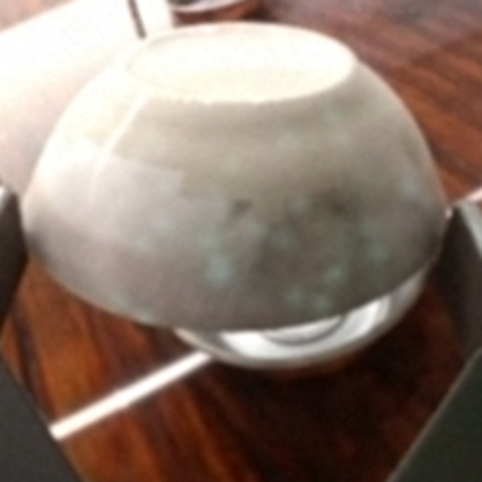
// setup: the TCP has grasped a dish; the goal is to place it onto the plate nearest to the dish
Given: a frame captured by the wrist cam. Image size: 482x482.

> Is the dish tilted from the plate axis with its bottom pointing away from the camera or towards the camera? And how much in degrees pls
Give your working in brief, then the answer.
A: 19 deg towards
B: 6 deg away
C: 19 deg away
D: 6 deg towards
If it were straight, the dish would be seen about 53° from end-on
It's seen about 59° from end-on
Its top leans 59 - 53 = 6° away from the camera, so its bottom points towards the camera
Final answer: D
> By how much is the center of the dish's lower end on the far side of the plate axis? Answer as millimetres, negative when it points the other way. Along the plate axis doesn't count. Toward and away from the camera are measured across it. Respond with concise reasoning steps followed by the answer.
Bottom at [236, 187], plate at [288, 250]
Gap along the axis ≈ 29.3 mm
Pushed straight on, it lands at [258, 272]
Its miss has a component of 15.7 px towards the camera
Scale that way ≈ 2.62 px/mm
Offset = 15.7 / 2.62 = 6.0 mm
Final answer: -6.0
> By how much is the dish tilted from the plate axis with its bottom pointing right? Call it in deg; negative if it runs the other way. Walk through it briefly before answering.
Bottom at [236, 187]
30 mm back along its center line: [236, 66]
If it were straight, that would be at [208, 76]
The difference has a component of 29.8 px right
At about 4.73 px/mm, that's 29.8 / 4.73 = 6.3 mm
Its top leans asin(6.3 / 30) = 12° that way, so its bottom points left
Final answer: -12
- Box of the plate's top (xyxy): [151, 163, 430, 365]
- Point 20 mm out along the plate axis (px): [276, 193]
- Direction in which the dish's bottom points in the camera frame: [0.01, 0.85, 0.52]
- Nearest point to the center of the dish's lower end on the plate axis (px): [270, 164]
